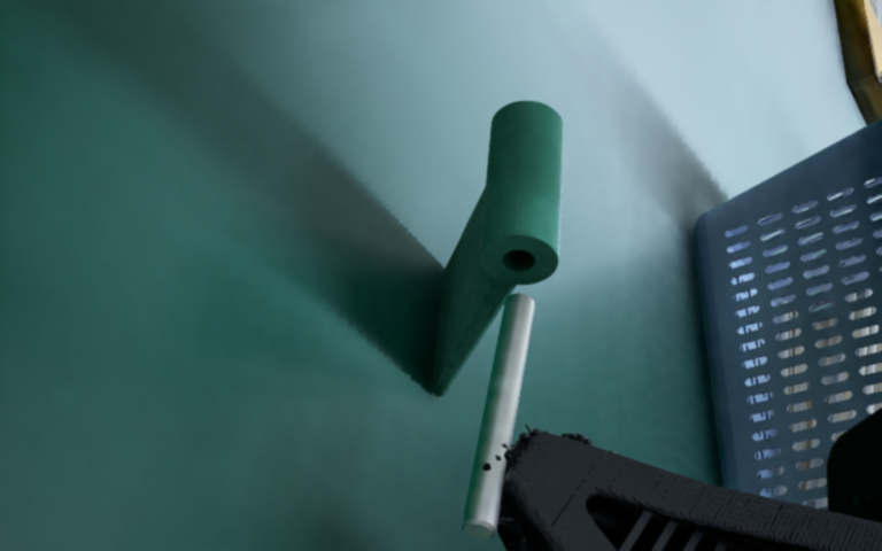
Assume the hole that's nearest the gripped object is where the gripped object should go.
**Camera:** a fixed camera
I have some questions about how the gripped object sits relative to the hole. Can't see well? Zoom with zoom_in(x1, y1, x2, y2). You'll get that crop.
zoom_in(410, 220, 640, 450)
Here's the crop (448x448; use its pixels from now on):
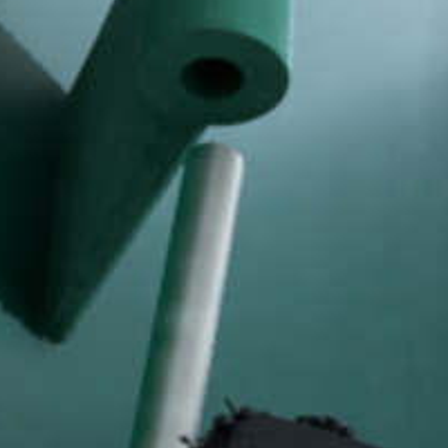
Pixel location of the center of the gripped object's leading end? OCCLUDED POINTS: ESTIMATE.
(215, 157)
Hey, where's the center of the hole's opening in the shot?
(212, 78)
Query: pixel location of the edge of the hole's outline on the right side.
(245, 80)
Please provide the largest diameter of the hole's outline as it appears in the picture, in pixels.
66 px
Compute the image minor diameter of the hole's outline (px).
41 px
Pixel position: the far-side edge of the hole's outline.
(211, 99)
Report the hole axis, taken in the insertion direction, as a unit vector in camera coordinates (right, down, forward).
[0.09, -0.78, 0.63]
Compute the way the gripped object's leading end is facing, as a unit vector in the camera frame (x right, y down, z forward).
[0.18, -0.72, 0.67]
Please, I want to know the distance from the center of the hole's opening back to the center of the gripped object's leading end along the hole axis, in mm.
7.5 mm
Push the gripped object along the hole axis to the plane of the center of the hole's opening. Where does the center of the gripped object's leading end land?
(218, 102)
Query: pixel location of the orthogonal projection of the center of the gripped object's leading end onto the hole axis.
(209, 133)
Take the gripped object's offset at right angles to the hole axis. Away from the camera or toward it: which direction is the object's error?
Away from the camera.
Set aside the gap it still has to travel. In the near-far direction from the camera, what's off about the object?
It's too far from the camera.
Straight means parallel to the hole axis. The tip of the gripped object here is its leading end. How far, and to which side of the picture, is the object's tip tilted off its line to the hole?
5° to the right
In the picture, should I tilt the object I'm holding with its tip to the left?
Yes
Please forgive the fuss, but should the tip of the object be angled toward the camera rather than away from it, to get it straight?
Yes
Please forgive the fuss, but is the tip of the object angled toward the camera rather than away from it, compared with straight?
No
